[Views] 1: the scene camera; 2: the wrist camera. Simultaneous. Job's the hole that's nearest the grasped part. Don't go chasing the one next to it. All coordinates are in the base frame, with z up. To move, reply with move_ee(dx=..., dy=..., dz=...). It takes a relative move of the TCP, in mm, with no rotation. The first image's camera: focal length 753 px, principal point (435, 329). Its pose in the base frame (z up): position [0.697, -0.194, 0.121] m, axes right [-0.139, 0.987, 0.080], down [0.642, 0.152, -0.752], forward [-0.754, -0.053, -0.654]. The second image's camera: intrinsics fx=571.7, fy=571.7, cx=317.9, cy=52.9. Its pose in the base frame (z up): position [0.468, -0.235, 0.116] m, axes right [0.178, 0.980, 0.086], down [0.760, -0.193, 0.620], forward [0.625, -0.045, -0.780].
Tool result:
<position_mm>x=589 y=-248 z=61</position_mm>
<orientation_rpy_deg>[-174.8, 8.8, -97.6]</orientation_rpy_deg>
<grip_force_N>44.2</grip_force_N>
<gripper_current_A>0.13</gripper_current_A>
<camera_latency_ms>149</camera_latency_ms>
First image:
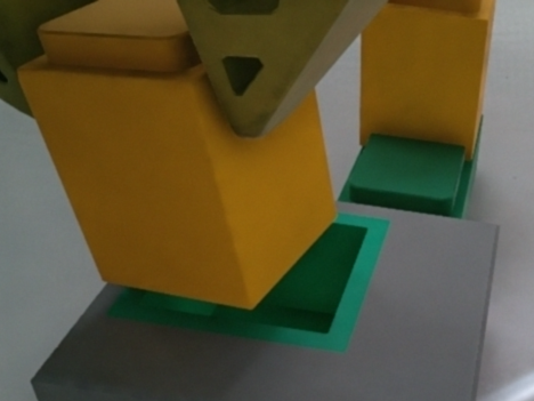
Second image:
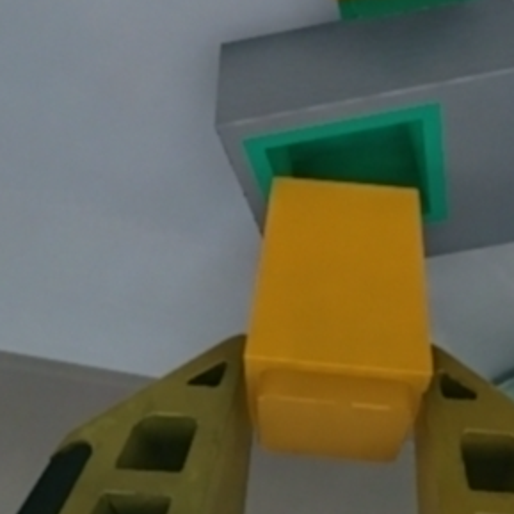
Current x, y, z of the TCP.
x=589 y=-248 z=61

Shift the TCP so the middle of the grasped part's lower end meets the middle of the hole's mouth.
move_ee(dx=-6, dy=5, dz=-7)
